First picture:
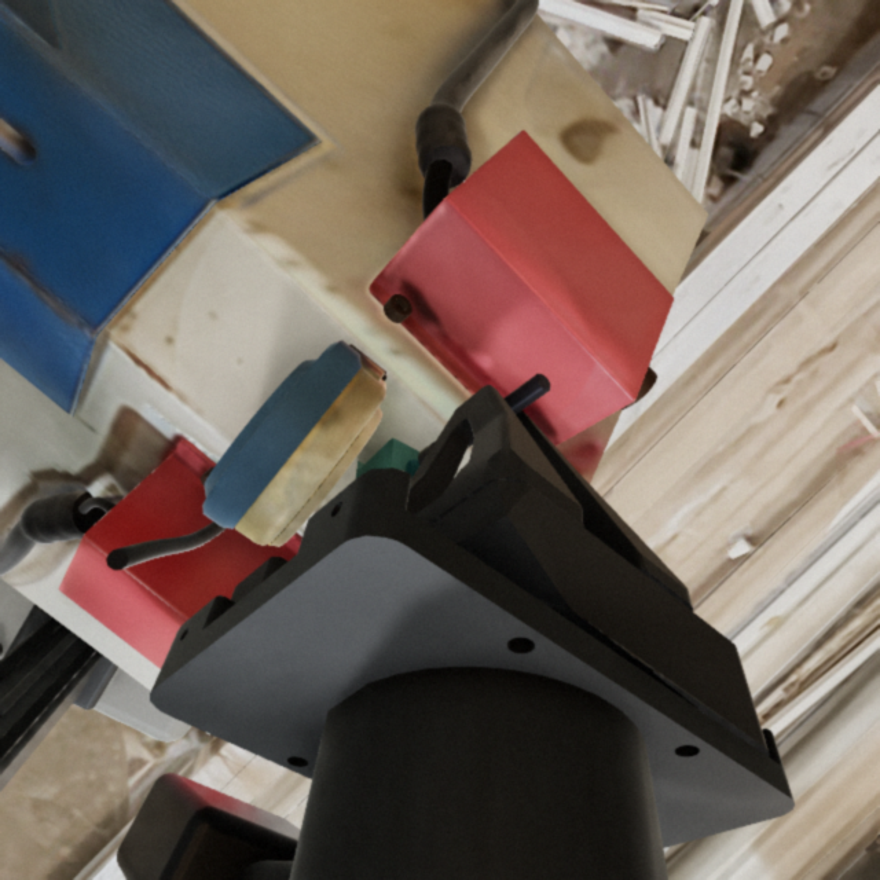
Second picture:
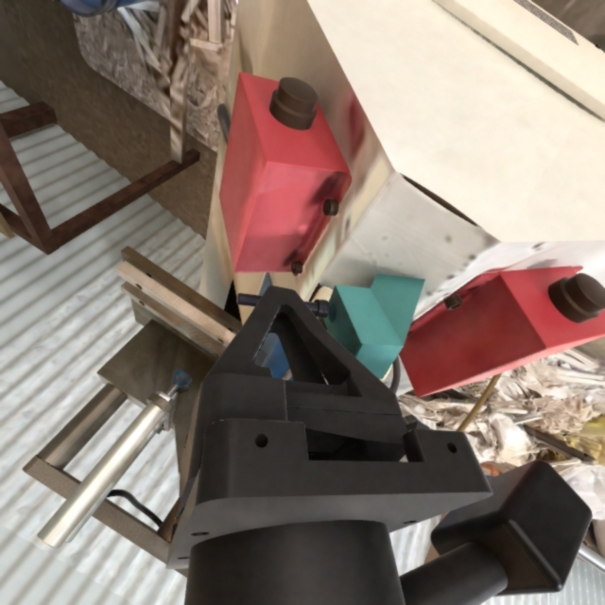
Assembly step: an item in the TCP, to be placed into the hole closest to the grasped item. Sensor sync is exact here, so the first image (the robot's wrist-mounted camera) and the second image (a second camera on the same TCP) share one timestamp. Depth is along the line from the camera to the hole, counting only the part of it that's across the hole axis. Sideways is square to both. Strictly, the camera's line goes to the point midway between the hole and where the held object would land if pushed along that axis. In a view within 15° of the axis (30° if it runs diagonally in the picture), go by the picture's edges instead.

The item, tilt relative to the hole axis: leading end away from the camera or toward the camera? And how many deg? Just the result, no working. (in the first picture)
0 deg
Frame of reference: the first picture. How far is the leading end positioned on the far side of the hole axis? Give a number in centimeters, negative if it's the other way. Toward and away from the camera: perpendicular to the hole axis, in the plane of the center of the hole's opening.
0.21
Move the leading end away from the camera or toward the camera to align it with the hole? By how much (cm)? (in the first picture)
toward, 0.21 cm
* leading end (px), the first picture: (429, 464)
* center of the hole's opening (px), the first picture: (419, 473)
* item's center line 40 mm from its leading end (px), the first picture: (522, 396)
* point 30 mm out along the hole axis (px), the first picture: (481, 419)
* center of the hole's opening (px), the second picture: (332, 313)
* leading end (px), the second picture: (325, 309)
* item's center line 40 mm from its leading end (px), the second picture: (253, 300)
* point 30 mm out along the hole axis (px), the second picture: (279, 308)
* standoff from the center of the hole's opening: 0.37 cm
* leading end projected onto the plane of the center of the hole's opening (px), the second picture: (332, 309)
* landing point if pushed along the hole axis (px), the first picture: (422, 470)
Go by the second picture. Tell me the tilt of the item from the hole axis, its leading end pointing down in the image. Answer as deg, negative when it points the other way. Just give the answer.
2
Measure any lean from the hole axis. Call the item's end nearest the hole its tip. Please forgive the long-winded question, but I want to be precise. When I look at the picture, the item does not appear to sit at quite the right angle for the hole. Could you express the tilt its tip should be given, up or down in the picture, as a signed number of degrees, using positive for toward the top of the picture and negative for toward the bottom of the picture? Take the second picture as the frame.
+2°
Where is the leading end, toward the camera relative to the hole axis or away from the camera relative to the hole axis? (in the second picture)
away
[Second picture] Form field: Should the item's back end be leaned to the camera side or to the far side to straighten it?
The back end should be leaned 4° to the far side.
